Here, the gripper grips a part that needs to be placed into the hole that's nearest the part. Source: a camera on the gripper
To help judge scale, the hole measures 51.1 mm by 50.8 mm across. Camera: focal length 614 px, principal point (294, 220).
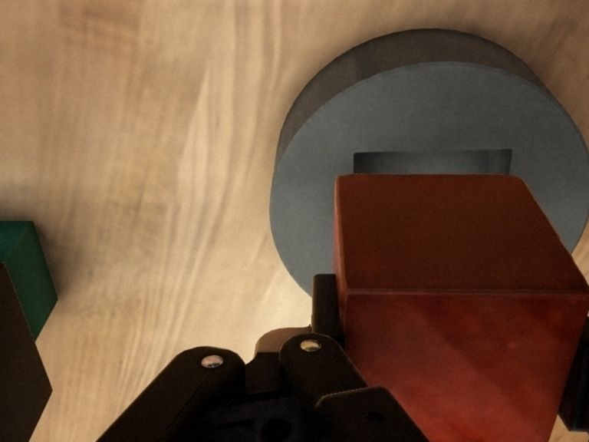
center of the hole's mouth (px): (427, 217)
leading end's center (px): (419, 249)
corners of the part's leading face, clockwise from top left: (334, 172), (521, 172), (492, 316), (331, 314)
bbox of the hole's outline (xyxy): [353, 148, 513, 276]
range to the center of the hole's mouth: 21.6 cm
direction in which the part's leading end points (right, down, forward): [0.03, -0.53, 0.85]
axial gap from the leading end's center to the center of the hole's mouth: 34.1 mm
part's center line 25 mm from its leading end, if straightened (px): (432, 307)
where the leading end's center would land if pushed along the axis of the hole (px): (405, 189)

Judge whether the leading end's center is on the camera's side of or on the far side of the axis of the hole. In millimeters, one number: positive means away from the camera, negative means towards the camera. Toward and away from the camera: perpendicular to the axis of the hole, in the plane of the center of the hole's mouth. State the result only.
-12.9

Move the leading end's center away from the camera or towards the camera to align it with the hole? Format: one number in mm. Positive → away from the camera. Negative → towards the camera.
+12.9

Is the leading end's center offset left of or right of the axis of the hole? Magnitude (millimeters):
4.8 mm left

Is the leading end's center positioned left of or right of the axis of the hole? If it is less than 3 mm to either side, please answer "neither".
left

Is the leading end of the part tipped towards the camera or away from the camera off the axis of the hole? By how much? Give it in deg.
1° away

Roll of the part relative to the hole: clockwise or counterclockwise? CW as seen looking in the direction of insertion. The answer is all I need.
clockwise

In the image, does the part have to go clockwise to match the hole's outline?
No.
